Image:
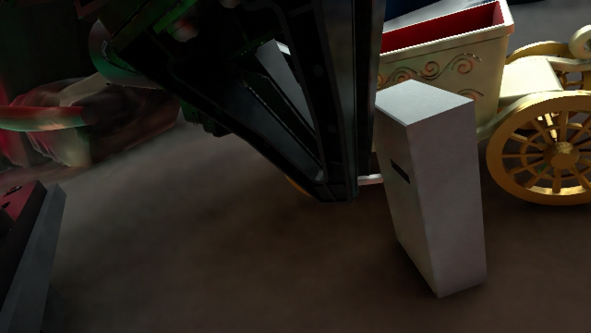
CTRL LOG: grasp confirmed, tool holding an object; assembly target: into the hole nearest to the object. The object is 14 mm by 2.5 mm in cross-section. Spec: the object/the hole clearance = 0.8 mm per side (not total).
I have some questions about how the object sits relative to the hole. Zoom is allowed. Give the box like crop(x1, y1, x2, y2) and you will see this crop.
crop(340, 140, 440, 240)
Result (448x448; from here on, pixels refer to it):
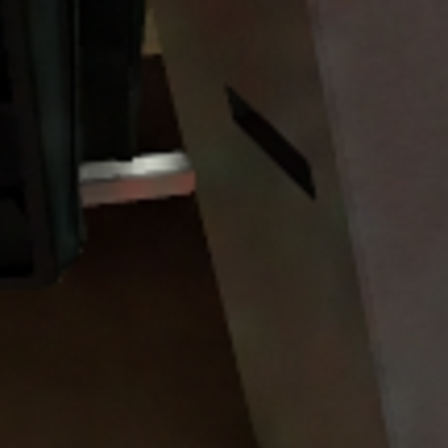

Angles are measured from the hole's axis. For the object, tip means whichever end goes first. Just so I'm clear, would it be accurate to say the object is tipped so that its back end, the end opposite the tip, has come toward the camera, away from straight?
Yes

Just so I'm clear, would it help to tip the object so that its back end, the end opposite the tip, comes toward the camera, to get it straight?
No

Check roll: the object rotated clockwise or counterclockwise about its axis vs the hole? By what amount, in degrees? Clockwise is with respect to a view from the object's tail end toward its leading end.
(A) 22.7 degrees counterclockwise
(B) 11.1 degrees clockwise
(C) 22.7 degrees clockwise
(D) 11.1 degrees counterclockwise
B

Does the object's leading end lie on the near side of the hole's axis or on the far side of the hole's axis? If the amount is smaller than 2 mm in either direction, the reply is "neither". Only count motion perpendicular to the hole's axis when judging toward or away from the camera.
neither

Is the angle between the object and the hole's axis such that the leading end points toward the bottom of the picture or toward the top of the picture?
Down

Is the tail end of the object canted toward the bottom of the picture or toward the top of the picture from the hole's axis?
Up
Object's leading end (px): (190, 171)
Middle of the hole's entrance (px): (268, 139)
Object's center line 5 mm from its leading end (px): (130, 178)
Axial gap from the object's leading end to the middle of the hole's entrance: 6.8 mm
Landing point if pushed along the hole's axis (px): (269, 142)
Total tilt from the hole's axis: 14.3 degrees
